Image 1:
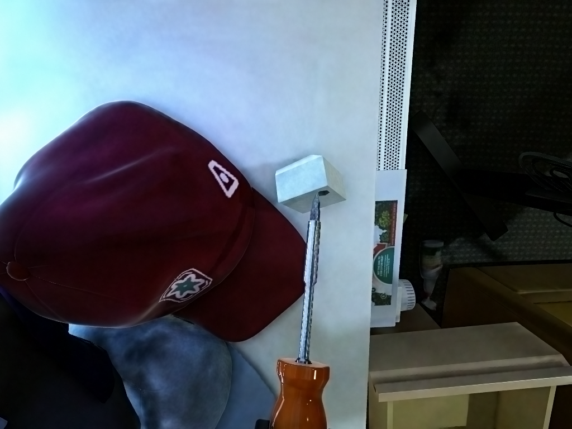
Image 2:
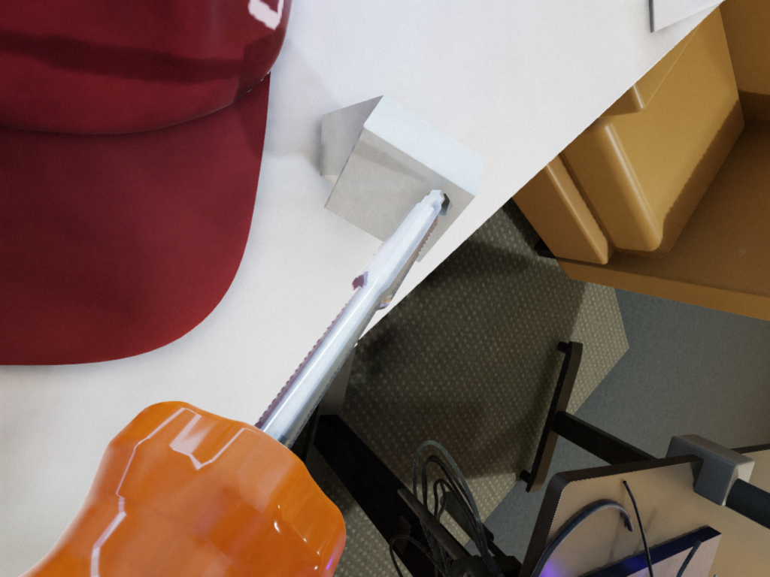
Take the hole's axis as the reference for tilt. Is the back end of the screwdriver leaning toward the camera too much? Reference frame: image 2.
Yes
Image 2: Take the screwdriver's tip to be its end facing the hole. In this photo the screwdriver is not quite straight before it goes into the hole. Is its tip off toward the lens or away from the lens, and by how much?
Away from the lens, 12°
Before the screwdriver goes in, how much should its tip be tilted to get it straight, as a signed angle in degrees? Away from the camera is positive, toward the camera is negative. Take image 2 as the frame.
-12°
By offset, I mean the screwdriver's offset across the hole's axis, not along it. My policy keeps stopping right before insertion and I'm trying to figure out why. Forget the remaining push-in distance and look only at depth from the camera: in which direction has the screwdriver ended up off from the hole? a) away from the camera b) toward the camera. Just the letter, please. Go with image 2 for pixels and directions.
b
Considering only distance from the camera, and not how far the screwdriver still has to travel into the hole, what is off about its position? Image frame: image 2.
It is too close to the camera
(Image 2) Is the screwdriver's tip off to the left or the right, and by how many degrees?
The right, 6°
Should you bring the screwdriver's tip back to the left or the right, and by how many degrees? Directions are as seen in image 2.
The left, 6°
